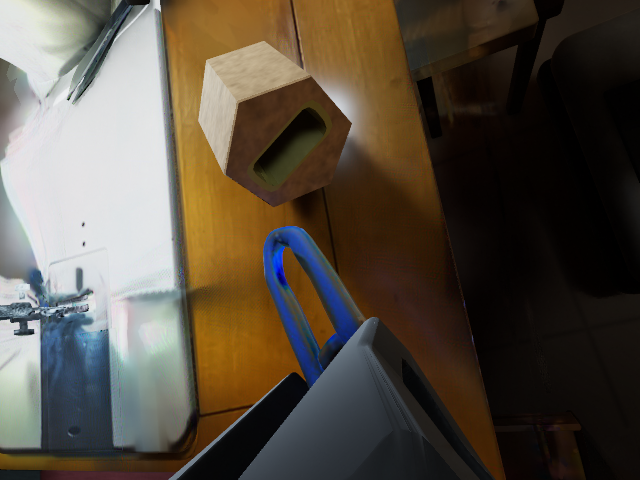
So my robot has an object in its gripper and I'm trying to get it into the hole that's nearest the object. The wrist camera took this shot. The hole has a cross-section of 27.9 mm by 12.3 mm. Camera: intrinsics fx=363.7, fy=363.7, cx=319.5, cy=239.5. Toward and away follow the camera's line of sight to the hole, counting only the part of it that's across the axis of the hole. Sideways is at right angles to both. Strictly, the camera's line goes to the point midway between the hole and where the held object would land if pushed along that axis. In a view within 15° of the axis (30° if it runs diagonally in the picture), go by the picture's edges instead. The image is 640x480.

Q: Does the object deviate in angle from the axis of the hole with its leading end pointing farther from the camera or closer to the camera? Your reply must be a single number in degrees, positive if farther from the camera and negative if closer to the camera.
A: -12.4

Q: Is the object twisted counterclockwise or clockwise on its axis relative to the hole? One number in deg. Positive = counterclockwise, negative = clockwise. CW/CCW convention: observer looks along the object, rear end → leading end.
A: 0.4

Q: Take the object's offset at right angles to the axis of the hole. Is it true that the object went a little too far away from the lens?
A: Yes

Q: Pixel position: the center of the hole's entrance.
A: [290, 148]

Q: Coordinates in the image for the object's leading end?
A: [275, 233]

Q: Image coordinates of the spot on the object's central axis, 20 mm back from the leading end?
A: [299, 280]

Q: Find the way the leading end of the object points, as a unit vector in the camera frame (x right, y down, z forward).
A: [-0.43, -0.74, 0.52]

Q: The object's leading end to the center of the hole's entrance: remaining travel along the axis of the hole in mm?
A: 10.1 mm

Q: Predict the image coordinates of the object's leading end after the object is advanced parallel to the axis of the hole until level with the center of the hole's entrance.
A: [266, 216]
